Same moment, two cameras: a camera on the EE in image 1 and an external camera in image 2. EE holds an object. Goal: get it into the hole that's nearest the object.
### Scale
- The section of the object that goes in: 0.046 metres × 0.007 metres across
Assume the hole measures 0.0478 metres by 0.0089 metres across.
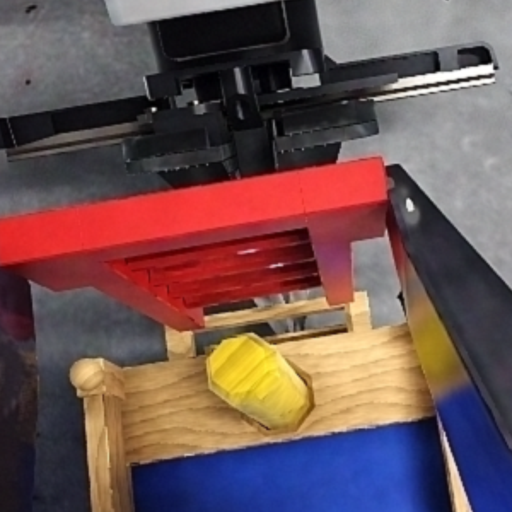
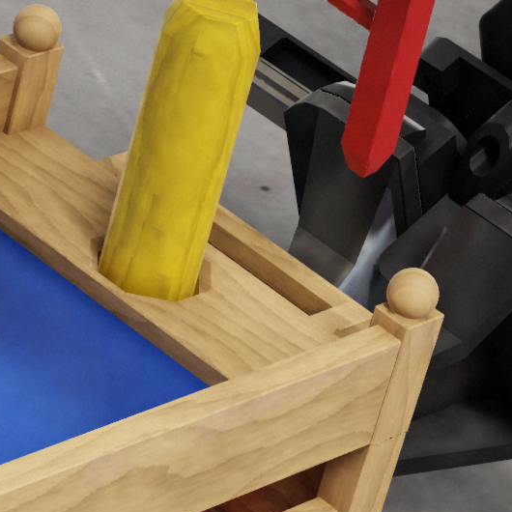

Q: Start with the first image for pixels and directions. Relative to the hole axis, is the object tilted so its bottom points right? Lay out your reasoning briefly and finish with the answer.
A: Bottom at [267, 306]
50 mm back along its center line: [240, 272]
If it were straight, that would be at [225, 247]
The difference has a component of 15.4 px right
At about 4.8 px/mm, that's 15.4 / 4.8 = 3.2 mm
Its top leans asin(3.2 / 50) = 4° that way, so its bottom points left
Answer: No

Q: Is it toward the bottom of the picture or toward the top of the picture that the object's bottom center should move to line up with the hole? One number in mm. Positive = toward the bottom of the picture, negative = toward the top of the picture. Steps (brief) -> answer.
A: Bottom at [267, 306], hole at [267, 328]
Gap along the axis ≈ 30.1 mm
Pushed straight in, it lands at [284, 331]
Its miss has a component of 2.8 px toward the bottom of the picture
Scale that way ≈ 3.25 px/mm
Offset = 2.8 / 3.25 = 0.9 mm
Answer: -0.9

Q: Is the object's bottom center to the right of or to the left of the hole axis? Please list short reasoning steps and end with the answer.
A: Bottom at [267, 306], hole at [267, 328]
Gap along the axis ≈ 30.1 mm
Pushed straight in, it lands at [284, 331]
Its miss has a component of 16.8 px right
Scale that way ≈ 3.31 px/mm
Offset = 16.8 / 3.31 = 5.1 mm
Answer: Right

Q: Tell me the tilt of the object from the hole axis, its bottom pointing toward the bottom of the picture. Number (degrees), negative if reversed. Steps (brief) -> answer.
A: Bottom at [267, 306]
50 mm back along its center line: [240, 272]
If it were straight, that would be at [225, 247]
The difference has a component of 24.7 px toward the bottom of the picture
At about 4.64 px/mm, that's 24.7 / 4.64 = 5.3 mm
Its top leans asin(5.3 / 50) = 6° that way, so its bottom points toward the top of the picture
Answer: -6

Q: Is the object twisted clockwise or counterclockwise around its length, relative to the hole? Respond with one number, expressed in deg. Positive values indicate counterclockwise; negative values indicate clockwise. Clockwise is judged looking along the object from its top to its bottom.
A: 1
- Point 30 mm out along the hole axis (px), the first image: [248, 303]
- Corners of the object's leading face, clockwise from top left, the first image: [183, 312], [346, 284], [349, 301], [186, 329]
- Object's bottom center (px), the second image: [282, 112]
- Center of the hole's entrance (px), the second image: [229, 237]
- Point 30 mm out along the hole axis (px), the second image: [269, 97]
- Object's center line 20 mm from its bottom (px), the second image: [305, 20]
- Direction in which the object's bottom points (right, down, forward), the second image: [-0.17, 0.76, 0.63]
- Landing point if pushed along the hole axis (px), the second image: [242, 253]
